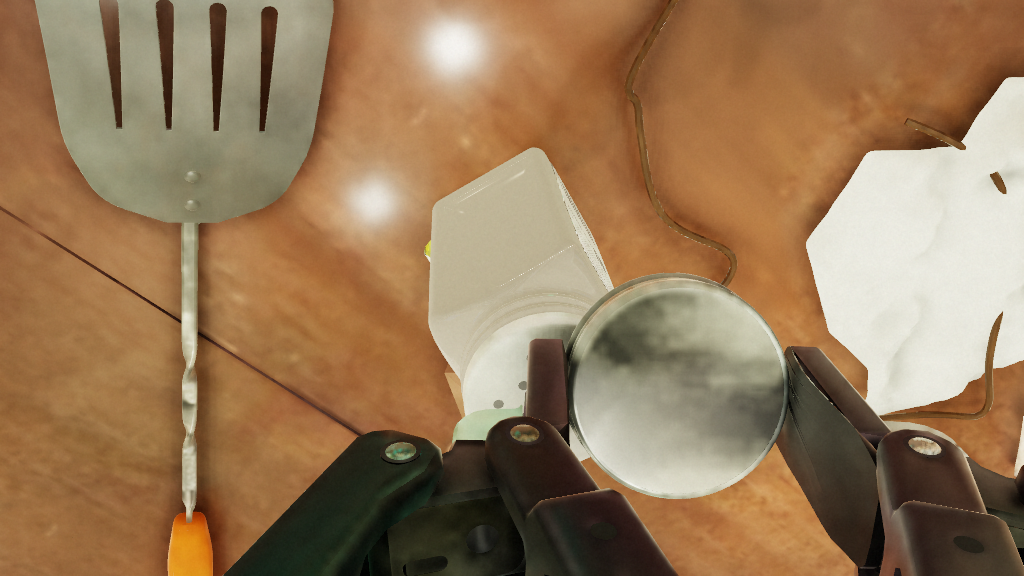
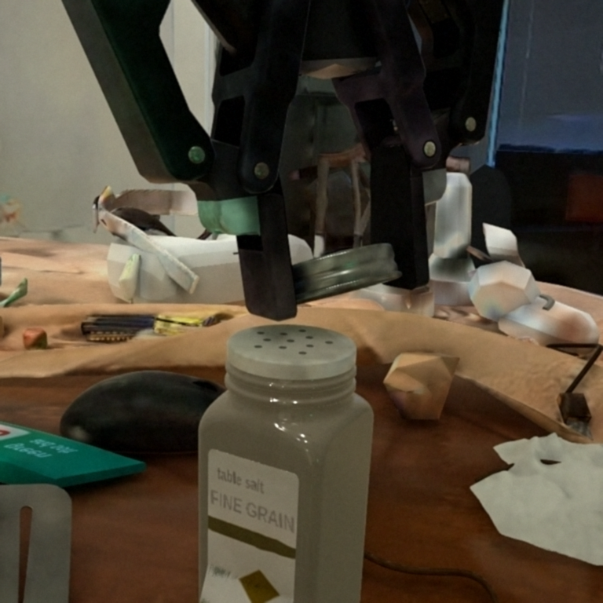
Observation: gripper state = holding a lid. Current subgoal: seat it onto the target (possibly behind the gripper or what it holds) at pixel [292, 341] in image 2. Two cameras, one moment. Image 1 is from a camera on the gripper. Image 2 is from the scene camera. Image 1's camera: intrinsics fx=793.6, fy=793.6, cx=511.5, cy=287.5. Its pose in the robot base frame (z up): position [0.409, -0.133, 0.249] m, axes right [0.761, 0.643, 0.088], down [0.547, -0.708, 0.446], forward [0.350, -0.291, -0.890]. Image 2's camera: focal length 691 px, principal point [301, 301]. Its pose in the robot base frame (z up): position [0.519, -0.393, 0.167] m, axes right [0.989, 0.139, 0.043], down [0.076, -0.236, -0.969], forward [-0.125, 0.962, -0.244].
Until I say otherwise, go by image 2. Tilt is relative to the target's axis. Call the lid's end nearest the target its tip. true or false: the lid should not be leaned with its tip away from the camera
false
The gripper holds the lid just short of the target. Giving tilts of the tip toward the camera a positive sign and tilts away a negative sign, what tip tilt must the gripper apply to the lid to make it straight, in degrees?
-16°
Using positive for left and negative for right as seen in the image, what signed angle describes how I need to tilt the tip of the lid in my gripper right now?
17°
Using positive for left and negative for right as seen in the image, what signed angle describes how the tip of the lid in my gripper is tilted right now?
-17°
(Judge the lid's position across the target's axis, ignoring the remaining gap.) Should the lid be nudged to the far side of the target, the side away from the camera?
No
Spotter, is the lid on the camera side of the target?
No
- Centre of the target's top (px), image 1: [551, 400]
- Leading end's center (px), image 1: [668, 380]
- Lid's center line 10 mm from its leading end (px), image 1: [678, 390]
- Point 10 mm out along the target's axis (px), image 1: [557, 427]
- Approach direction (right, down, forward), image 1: [-0.09, -0.45, 0.89]
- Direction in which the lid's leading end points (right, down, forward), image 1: [0.02, -0.08, 1.00]
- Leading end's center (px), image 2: [336, 293]
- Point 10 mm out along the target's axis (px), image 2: [293, 308]
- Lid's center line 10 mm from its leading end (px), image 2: [328, 264]
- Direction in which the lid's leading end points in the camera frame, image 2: [0.25, 0.97, -0.03]
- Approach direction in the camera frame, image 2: [-0.04, 0.97, 0.24]
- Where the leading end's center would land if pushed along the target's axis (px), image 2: [334, 323]
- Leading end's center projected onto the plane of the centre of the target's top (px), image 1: [656, 354]
